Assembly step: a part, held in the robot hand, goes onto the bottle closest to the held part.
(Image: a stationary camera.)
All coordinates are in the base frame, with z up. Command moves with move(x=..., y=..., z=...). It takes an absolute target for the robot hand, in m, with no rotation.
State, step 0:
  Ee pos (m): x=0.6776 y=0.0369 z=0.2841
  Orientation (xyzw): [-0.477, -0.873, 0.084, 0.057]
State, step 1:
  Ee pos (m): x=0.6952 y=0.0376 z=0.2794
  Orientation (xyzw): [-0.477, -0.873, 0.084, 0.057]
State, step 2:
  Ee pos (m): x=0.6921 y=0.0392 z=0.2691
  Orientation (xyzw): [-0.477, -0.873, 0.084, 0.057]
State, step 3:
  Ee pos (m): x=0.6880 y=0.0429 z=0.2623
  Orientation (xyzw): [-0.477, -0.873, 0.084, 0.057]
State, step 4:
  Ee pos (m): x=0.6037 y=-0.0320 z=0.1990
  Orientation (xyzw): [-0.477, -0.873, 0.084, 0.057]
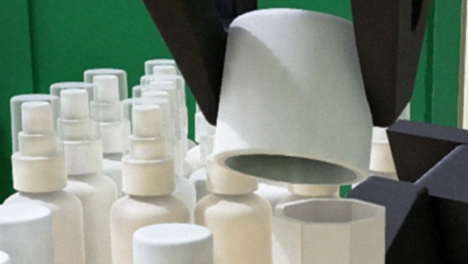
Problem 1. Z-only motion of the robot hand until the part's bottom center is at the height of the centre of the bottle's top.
move(x=0.6037, y=-0.0320, z=0.1908)

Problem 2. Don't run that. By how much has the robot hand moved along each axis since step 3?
x=-0.0843 y=-0.0749 z=-0.0633

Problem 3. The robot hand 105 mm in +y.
move(x=0.6037, y=0.0730, z=0.1990)

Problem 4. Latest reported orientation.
[-0.477, -0.873, 0.084, 0.057]
